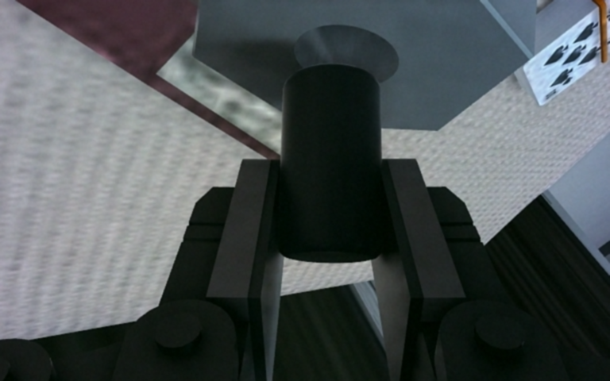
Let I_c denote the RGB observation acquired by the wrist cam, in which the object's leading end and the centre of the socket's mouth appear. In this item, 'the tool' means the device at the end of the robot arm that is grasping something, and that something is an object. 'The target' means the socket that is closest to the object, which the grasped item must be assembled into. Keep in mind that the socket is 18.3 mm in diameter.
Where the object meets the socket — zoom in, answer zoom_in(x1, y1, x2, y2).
zoom_in(180, 0, 560, 380)
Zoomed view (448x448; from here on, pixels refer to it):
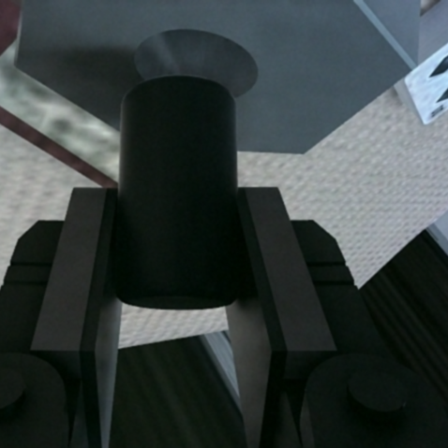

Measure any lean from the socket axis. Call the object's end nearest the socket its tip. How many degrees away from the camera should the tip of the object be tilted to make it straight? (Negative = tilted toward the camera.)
4°

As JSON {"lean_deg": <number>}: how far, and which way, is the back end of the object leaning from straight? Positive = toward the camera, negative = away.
{"lean_deg": -4}

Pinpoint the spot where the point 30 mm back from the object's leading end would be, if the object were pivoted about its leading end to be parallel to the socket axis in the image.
(143, 285)

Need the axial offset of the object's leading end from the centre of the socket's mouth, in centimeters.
0.2 cm

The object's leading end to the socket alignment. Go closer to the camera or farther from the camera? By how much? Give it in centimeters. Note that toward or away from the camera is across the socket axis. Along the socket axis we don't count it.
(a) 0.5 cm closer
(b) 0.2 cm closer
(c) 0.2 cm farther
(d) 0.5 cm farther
a

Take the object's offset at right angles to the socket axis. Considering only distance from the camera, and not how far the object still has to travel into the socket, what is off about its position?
It is too far from the camera

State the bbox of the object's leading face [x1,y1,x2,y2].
[122, 70, 235, 121]

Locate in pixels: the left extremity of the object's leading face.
(121, 96)

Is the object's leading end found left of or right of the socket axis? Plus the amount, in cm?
left, 0.2 cm

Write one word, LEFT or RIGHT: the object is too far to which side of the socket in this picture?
LEFT

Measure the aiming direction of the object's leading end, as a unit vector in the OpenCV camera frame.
[0.02, -0.97, 0.26]

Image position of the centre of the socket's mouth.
(195, 69)

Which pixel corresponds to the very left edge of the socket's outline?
(134, 57)

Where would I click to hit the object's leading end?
(178, 98)

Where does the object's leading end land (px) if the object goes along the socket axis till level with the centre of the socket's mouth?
(181, 84)
